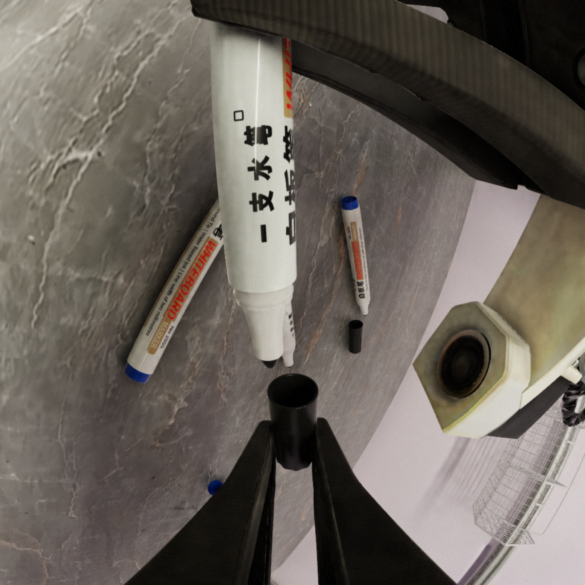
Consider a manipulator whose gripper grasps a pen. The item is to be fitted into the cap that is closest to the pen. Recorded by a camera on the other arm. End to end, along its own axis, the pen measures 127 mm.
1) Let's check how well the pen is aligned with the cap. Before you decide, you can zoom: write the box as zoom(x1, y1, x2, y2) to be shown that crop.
zoom(210, 240, 420, 450)
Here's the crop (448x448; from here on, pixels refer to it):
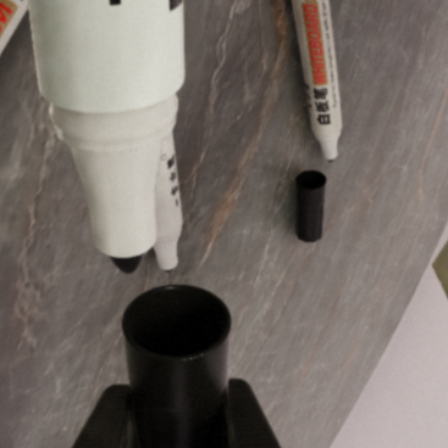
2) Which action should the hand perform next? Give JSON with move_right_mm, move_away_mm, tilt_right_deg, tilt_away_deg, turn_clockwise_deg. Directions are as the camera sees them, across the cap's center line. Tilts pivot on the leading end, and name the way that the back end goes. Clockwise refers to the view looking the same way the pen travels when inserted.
{"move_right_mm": 5.4, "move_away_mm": 3.4, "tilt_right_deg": 0, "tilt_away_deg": 2, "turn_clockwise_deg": 0}
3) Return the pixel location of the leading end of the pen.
(128, 271)
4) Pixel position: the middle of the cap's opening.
(176, 319)
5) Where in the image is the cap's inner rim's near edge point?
(180, 354)
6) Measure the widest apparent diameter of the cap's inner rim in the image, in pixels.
95 px
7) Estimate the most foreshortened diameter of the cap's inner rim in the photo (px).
66 px
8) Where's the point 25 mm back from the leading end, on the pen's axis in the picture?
(110, 67)
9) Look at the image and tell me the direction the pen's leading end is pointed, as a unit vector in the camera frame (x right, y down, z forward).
[0.03, 0.89, 0.46]
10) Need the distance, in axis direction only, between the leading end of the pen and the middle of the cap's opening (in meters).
0.012 m
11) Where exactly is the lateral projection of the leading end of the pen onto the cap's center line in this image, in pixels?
(174, 250)
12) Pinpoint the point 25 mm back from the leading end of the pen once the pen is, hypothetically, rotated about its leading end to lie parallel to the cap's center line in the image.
(111, 65)
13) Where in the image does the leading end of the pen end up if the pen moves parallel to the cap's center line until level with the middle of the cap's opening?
(135, 340)
